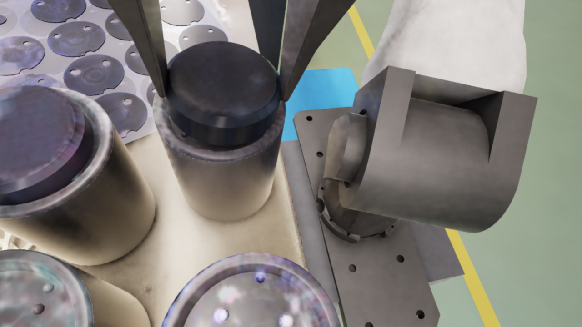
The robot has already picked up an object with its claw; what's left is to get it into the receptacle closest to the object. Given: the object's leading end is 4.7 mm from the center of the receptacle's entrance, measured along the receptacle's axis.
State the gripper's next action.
Swing the object's tail end 4° to the left, pivoting on its lower end. Move the object 1.5 mm to the left and 2.5 mm away from the viewer. Then slide it straight in.

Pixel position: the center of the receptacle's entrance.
(221, 102)

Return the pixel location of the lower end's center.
(224, 100)

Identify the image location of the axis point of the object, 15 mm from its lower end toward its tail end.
(224, 80)

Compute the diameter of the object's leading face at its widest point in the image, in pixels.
112 px

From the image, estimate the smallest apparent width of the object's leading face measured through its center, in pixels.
82 px

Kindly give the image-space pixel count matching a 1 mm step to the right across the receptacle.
1.9

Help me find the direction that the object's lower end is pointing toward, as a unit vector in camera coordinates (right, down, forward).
[-0.20, 0.52, 0.83]

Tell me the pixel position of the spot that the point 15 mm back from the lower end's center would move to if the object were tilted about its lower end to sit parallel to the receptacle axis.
(222, 80)

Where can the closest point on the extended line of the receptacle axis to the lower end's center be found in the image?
(220, 97)

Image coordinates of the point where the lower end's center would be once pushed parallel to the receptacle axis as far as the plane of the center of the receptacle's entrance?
(224, 106)
